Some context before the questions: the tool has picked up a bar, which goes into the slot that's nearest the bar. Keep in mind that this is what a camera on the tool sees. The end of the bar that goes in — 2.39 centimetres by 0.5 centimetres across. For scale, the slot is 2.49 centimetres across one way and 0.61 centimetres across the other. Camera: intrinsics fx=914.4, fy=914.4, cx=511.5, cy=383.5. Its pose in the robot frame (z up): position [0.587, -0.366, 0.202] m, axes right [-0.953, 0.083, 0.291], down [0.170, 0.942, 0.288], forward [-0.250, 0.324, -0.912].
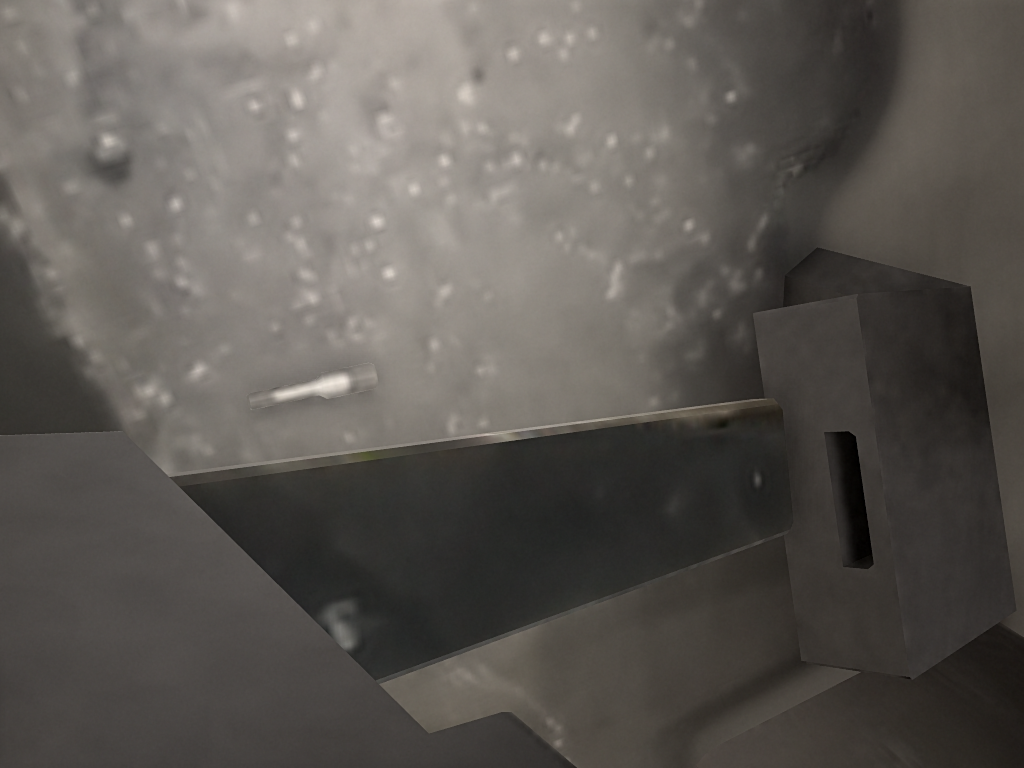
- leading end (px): (778, 462)

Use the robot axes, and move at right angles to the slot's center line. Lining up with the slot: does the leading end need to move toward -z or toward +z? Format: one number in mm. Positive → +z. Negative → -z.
5.7
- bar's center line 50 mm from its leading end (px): (571, 516)
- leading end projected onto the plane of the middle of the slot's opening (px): (826, 449)

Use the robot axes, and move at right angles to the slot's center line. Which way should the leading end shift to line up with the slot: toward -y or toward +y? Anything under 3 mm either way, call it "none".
+y

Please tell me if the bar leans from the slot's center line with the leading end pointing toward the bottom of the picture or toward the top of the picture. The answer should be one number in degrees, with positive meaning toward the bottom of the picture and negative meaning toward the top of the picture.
1
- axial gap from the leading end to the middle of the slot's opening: 15.5 mm

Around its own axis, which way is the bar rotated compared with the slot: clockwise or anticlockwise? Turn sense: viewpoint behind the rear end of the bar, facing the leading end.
clockwise

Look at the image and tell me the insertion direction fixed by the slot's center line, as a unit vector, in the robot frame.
[-0.90, 0.18, -0.41]

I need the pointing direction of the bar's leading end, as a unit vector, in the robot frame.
[-0.89, 0.19, -0.40]
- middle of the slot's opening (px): (849, 499)

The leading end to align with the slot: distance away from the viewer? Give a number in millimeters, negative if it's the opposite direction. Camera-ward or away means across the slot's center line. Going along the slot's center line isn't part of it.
-0.8

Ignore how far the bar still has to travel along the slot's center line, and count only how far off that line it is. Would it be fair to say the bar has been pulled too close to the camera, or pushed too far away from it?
pushed
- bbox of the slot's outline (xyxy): [825, 431, 873, 569]
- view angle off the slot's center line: 31°
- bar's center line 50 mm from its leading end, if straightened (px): (571, 519)
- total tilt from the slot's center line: 1°
